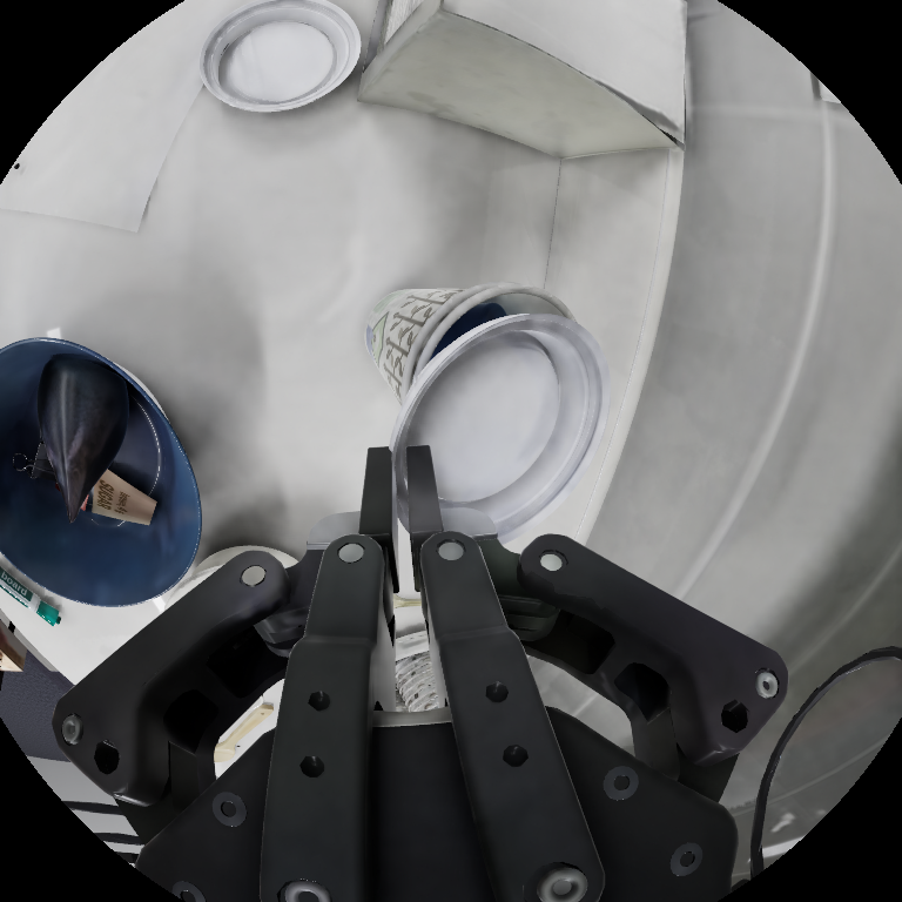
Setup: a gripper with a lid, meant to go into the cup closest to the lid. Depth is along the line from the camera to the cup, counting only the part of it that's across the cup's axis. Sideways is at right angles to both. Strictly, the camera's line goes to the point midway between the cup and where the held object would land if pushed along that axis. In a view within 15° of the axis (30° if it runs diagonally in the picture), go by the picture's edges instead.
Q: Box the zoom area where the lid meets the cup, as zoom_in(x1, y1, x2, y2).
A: zoom_in(210, 160, 740, 690)
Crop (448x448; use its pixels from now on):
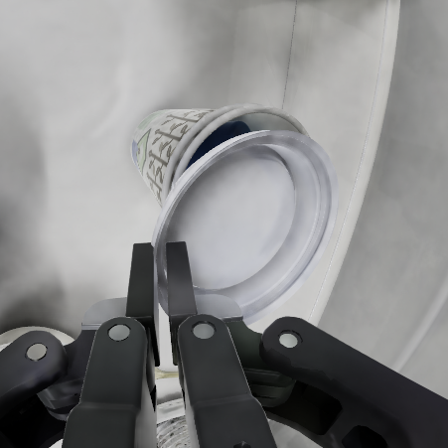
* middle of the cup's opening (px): (255, 197)

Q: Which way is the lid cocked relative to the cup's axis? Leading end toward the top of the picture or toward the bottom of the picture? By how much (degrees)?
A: 0 deg

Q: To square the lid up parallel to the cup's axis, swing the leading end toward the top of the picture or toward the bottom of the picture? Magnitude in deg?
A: 0 deg
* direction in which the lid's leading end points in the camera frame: [-0.47, -0.49, 0.73]
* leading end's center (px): (234, 223)
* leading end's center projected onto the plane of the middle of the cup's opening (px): (221, 213)

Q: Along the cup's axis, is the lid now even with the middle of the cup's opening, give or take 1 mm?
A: no

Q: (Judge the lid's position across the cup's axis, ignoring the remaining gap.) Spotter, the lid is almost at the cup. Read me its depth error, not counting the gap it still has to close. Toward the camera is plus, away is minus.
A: +12.5 mm

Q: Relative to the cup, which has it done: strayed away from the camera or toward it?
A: toward
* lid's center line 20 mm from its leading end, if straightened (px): (261, 244)

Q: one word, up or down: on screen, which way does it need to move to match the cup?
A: up

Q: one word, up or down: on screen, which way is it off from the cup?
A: down
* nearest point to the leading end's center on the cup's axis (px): (270, 206)
